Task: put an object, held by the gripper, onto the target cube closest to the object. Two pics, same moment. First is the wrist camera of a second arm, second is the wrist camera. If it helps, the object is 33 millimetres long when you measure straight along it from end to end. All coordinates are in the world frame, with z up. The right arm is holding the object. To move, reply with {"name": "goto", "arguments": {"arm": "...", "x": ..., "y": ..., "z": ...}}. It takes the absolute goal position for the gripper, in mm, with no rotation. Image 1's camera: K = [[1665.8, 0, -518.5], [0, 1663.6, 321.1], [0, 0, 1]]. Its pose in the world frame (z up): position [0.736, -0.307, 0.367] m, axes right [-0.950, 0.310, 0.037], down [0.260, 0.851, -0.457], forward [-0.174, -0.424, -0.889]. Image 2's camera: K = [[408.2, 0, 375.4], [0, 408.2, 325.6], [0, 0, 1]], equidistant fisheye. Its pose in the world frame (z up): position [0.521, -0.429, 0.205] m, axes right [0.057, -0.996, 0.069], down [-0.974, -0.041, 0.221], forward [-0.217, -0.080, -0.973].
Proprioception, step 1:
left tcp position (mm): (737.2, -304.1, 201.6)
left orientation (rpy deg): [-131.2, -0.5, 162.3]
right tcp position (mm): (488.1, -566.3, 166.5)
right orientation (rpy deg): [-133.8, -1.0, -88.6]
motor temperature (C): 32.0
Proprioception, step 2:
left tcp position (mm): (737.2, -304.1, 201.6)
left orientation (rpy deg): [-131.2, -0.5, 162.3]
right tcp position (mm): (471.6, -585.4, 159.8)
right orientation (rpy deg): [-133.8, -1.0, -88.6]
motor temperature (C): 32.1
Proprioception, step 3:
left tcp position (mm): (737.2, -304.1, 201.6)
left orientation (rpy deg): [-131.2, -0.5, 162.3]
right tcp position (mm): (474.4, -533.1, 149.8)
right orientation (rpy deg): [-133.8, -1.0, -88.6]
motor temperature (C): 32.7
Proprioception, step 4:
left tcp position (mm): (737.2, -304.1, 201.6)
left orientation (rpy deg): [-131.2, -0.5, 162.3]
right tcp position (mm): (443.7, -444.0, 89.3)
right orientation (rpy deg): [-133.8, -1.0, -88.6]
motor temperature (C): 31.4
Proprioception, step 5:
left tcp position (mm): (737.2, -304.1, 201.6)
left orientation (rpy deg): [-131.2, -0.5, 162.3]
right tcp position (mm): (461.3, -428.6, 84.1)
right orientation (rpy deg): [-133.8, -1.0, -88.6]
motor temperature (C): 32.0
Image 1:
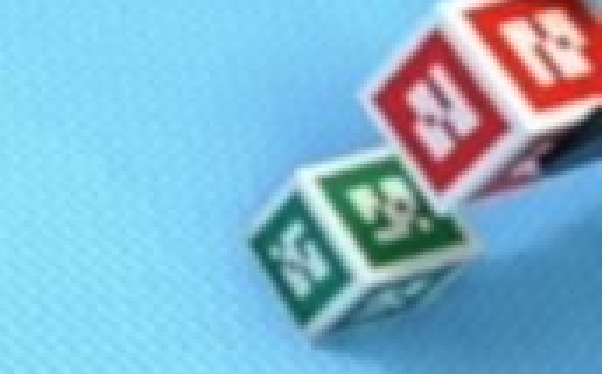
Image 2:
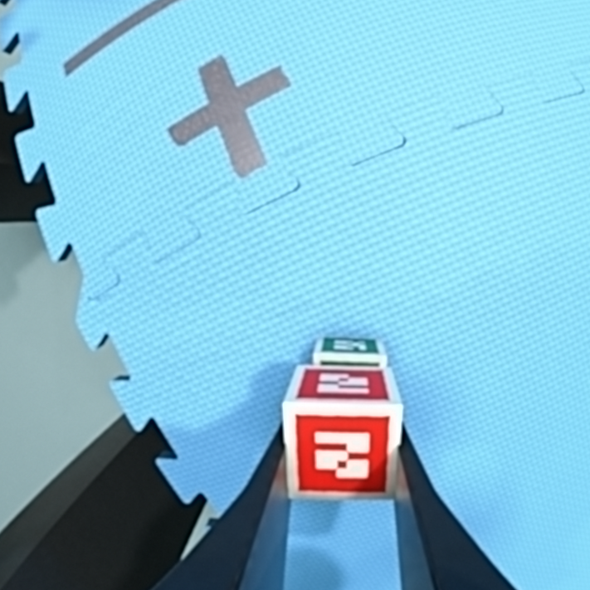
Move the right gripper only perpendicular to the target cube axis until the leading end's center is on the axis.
{"name": "goto", "arguments": {"arm": "right", "x": 453.8, "y": -431.1, "z": 84.1}}
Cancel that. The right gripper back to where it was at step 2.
{"name": "goto", "arguments": {"arm": "right", "x": 471.6, "y": -585.4, "z": 159.8}}
